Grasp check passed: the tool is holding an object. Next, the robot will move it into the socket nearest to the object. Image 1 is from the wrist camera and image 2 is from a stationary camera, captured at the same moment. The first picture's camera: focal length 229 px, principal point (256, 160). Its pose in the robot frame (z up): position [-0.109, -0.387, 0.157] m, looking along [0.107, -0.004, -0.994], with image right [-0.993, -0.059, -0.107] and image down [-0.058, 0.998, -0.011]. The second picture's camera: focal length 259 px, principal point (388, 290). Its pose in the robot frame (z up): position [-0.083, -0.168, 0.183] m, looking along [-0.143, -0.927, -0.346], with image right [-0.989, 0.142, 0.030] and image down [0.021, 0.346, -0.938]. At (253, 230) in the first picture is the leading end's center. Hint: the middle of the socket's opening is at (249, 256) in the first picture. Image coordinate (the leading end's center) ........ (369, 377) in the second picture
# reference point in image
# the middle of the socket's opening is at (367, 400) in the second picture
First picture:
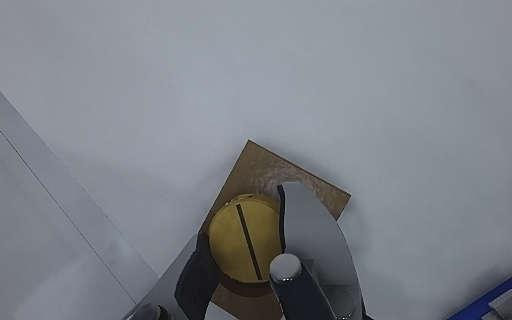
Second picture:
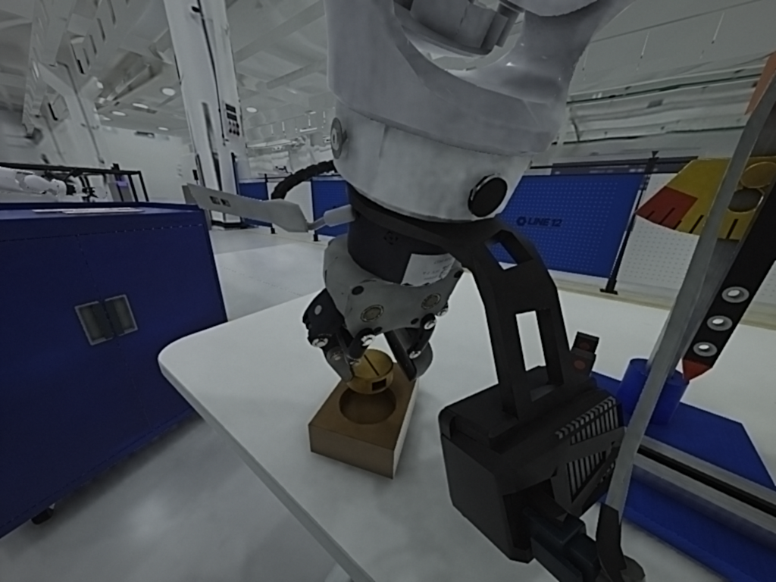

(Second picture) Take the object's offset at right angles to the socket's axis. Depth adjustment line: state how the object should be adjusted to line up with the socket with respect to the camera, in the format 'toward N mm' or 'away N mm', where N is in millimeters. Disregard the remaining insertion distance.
toward 17.9 mm
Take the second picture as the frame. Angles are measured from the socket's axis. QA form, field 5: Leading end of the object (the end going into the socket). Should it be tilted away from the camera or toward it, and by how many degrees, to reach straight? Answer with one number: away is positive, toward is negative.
-3°
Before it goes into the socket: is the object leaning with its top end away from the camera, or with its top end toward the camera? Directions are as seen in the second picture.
toward
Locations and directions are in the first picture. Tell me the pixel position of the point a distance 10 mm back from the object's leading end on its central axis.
(250, 237)
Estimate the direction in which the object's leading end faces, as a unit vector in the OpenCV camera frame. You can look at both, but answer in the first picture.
[0.12, -0.04, 0.99]
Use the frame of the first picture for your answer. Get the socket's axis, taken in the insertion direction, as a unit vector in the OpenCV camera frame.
[0.11, 0.01, 0.99]
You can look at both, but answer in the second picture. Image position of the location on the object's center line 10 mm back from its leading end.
(369, 367)
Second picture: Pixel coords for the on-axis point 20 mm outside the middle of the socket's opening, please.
(368, 380)
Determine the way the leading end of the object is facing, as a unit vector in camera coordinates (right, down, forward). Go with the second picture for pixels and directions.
[-0.02, 0.92, 0.39]
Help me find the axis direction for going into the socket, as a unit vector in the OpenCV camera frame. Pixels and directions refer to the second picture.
[-0.03, 0.94, 0.35]
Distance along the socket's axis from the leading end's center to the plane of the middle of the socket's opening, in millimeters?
8.7 mm
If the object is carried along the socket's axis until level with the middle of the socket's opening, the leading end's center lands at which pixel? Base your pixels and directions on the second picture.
(369, 385)
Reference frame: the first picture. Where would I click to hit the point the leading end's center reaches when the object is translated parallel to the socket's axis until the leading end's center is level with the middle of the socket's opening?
(255, 225)
